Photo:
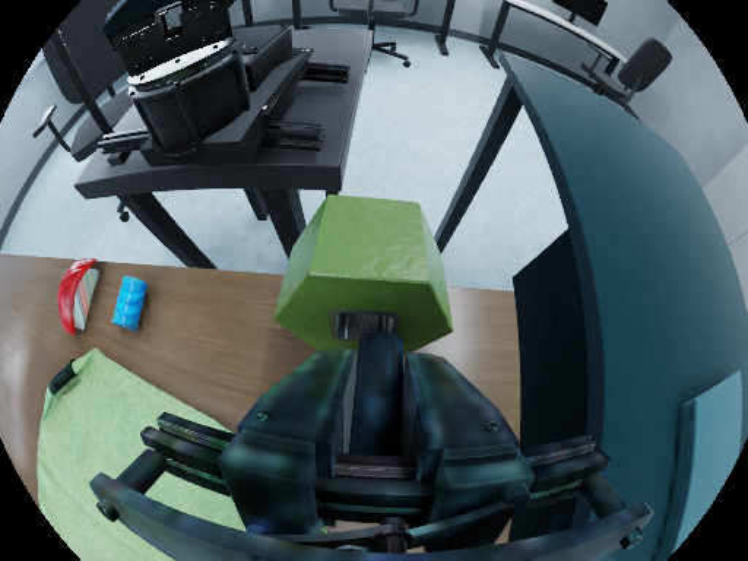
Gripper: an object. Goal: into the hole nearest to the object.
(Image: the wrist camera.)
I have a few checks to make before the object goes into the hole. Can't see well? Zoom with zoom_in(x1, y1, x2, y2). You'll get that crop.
zoom_in(270, 270, 510, 510)
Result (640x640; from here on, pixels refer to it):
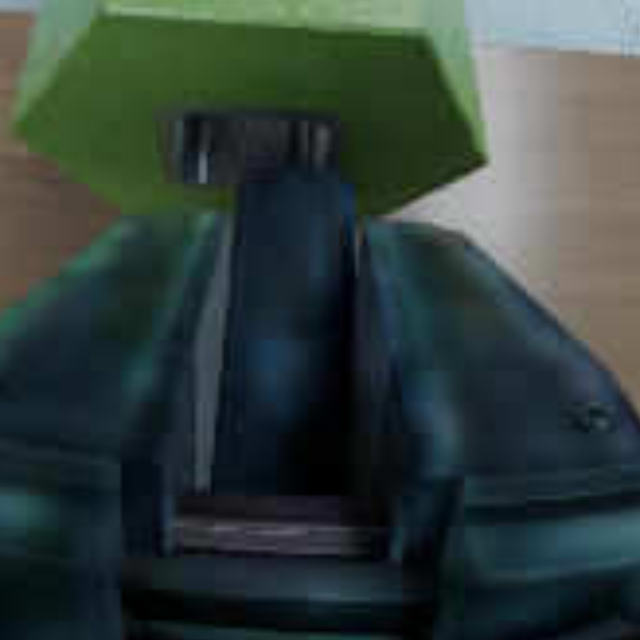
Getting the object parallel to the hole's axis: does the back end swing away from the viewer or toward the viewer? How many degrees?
Away, 7 degrees
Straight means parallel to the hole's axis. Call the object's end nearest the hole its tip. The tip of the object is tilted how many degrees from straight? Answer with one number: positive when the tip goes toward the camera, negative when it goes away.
-7°
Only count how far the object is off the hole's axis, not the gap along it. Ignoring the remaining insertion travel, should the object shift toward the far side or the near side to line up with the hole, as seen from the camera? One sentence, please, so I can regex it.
It should shift toward the near side.
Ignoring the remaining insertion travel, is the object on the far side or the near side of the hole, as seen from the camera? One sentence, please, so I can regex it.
It is on the far side.
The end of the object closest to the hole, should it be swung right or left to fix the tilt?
It should be swung left.
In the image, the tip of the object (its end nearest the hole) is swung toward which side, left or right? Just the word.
right
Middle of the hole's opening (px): (250, 154)
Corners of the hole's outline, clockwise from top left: (174, 111), (334, 122), (313, 190), (178, 181)
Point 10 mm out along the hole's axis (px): (246, 222)
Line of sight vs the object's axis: 58 degrees
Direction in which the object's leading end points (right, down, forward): [0.06, -0.71, 0.70]
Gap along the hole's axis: 3.2 mm
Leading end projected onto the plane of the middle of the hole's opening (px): (296, 169)
